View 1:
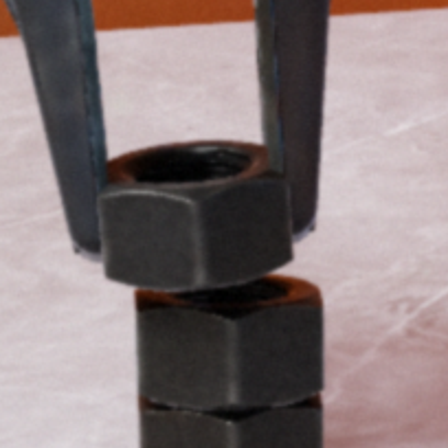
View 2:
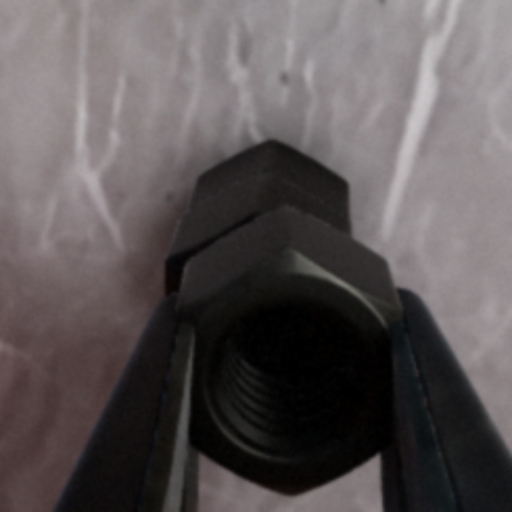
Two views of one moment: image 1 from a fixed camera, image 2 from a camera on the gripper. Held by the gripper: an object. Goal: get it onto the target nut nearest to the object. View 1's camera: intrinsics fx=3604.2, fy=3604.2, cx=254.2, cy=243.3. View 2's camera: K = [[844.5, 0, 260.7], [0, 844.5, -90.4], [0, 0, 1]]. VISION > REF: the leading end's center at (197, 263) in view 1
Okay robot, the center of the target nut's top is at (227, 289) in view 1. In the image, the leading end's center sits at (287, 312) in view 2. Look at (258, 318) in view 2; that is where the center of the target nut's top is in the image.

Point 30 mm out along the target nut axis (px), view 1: (224, 53)
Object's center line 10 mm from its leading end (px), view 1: (191, 186)
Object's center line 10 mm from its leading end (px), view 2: (289, 363)
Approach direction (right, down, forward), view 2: [0.09, -0.15, 0.98]
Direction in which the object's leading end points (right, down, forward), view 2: [0.01, -0.06, 1.00]
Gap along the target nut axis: 4 mm
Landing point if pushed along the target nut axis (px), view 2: (289, 291)
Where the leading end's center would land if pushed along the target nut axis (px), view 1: (198, 295)

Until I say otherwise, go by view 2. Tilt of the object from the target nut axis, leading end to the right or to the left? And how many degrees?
4° left

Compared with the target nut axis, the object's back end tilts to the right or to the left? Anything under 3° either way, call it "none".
Right

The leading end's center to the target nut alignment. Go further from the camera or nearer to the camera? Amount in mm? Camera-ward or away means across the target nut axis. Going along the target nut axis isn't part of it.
4 mm further

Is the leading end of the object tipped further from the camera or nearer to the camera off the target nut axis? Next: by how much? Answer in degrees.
6° further

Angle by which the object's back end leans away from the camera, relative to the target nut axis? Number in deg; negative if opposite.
-6

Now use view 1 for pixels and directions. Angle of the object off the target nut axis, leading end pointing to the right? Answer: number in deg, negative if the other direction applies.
4
